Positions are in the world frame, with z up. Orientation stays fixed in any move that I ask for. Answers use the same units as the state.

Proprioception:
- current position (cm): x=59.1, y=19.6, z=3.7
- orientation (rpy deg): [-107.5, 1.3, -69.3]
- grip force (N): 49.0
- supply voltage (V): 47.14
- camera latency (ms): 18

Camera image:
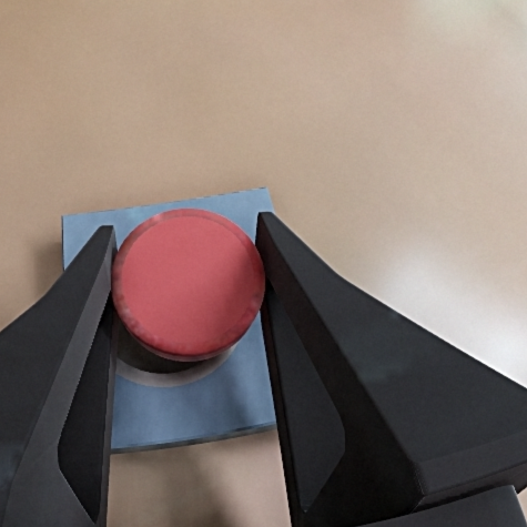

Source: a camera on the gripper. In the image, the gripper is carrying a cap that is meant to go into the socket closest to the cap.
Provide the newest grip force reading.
49.0 N
